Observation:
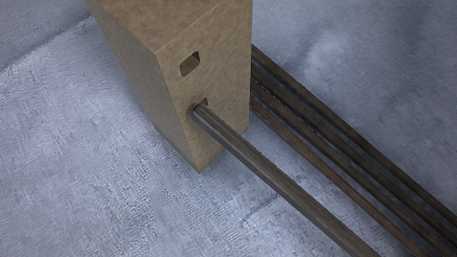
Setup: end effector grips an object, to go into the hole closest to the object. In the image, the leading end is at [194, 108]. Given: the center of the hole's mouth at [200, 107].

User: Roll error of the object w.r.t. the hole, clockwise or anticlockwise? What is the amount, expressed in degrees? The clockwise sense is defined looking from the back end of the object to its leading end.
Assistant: Can't tell exactly from this view: probably between 15° clockwise and 13° anticlockwise. A closer look or another angle would help.
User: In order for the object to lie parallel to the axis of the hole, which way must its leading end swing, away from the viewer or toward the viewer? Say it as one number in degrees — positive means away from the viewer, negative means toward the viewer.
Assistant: 17
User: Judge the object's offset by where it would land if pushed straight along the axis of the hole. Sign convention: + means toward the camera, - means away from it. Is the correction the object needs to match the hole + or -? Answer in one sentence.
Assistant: The correction is -.
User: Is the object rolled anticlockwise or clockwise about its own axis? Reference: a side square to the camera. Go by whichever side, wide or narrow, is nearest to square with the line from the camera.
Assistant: clockwise
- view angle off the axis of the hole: 67°
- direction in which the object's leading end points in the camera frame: [-0.76, -0.65, 0.02]
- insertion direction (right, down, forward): [-0.69, -0.65, 0.31]
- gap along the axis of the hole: 3.1 mm
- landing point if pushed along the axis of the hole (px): [188, 103]
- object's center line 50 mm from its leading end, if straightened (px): [293, 202]
